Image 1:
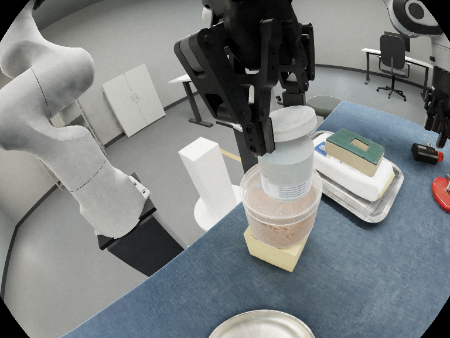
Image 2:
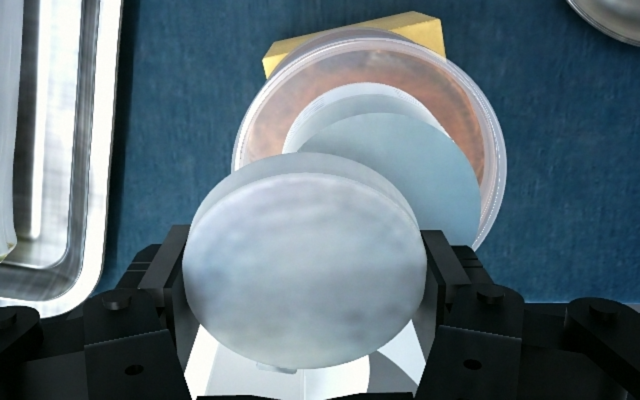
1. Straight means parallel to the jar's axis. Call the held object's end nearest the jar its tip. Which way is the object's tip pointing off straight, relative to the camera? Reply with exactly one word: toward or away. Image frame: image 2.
toward

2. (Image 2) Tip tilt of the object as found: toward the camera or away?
As found, the tip is tilted 12° toward the camera.

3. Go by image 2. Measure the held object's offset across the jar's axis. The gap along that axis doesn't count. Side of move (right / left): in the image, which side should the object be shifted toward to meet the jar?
Right

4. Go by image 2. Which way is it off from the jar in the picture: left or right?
Left

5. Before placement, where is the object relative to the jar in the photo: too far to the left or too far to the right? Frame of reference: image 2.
It's too far to the left.

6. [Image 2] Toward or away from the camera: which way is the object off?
Away from the camera

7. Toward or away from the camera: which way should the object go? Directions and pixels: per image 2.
Toward the camera

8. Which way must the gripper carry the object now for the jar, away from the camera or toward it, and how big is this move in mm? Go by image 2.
Toward the camera, 4.8 mm.
